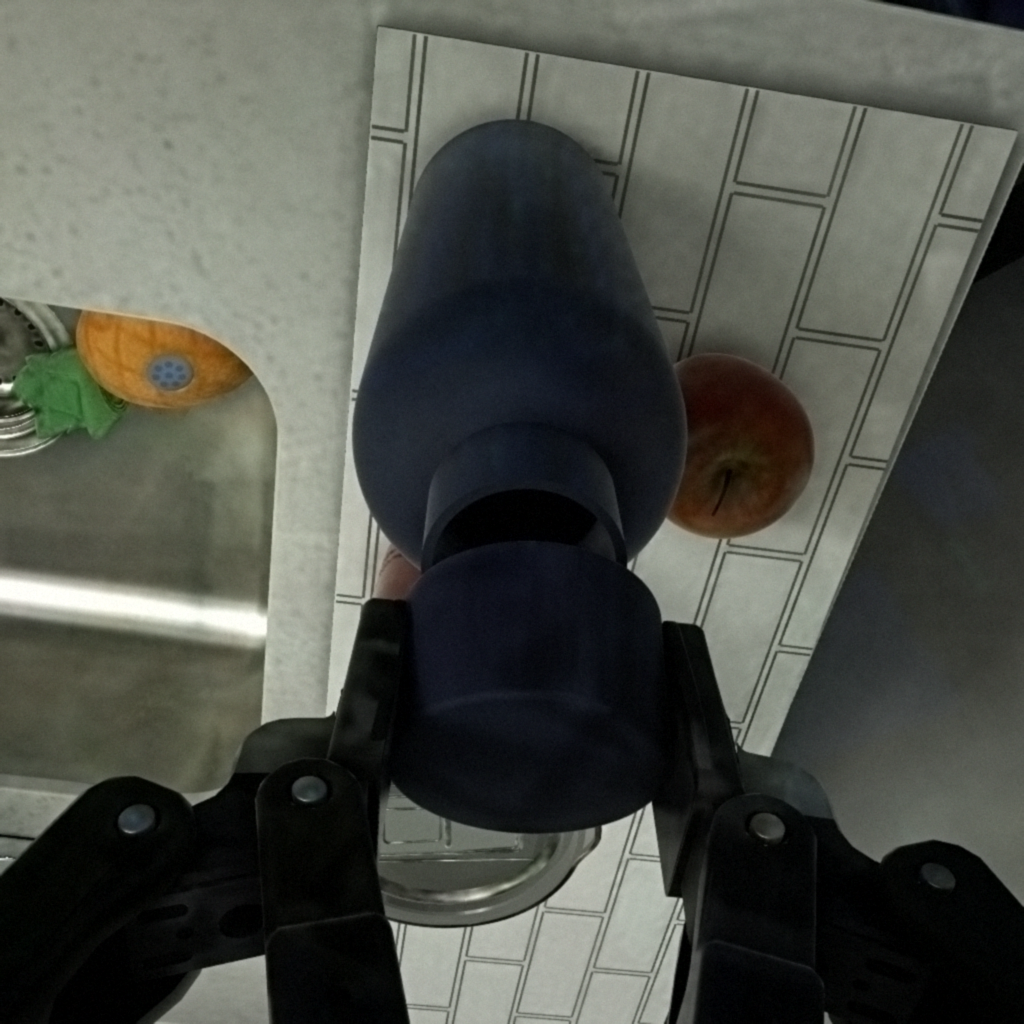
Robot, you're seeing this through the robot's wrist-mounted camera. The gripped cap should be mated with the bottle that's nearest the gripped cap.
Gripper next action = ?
Tilt the gripped cap's back end 3° to the right and 16° nearer to the camera, pivoting on its leading end. Shift the gripped cap 1 mm to the left. Then push it straight on.
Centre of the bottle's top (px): [524, 568]
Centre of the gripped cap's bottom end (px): [531, 621]
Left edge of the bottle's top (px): [420, 572]
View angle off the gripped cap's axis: 54°
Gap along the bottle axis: 15 mm
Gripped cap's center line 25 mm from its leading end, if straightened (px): [536, 729]
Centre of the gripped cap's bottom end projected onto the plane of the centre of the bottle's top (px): [528, 570]
